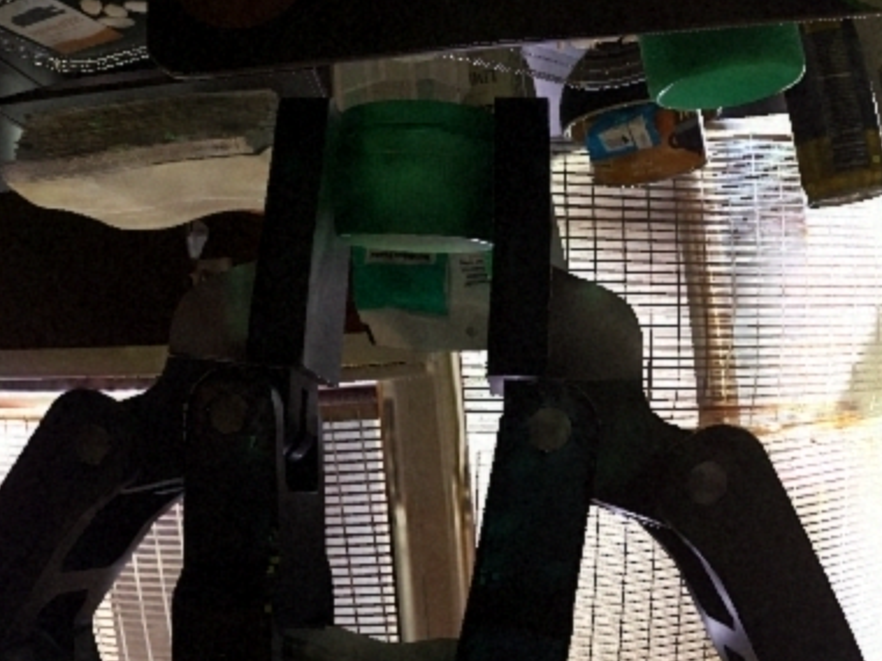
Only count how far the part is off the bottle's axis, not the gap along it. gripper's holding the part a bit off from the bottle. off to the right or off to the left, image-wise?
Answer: to the right
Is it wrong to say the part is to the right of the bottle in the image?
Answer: No
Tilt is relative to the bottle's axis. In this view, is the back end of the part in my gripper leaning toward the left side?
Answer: Yes
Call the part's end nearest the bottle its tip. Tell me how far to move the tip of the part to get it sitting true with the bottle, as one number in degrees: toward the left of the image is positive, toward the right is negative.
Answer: 7.5°
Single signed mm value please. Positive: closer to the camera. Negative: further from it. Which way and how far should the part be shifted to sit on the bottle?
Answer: 1.8
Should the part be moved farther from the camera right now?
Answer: No
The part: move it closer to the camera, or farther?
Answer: Closer
